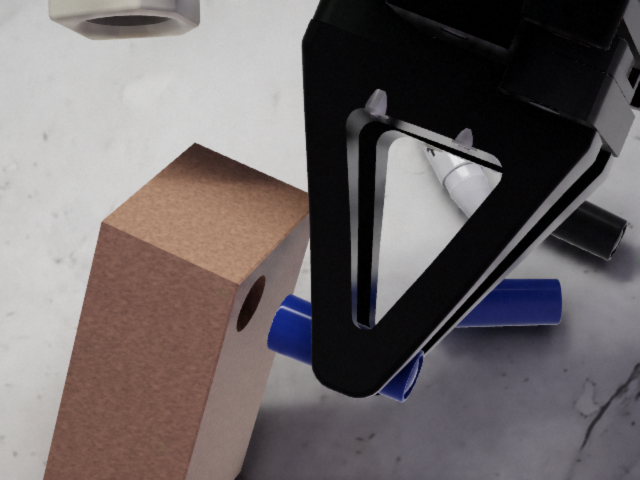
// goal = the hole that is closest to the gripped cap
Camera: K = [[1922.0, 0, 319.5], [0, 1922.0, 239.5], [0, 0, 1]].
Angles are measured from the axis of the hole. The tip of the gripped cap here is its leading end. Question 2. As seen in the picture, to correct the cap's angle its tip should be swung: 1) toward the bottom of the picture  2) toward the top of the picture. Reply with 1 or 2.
2
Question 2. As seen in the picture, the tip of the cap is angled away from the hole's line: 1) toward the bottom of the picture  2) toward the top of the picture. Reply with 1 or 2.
1
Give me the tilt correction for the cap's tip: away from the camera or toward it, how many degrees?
Toward the camera, 2°
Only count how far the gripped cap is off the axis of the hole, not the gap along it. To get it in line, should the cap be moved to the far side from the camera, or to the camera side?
To the far side from the camera, 1.6 mm.
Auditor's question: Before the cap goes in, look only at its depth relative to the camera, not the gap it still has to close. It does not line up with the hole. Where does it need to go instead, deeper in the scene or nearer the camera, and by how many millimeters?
Deeper in the scene, 1.6 mm
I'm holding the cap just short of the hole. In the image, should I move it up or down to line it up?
up
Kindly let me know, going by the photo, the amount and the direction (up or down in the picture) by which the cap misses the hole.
Down, 1.0 mm
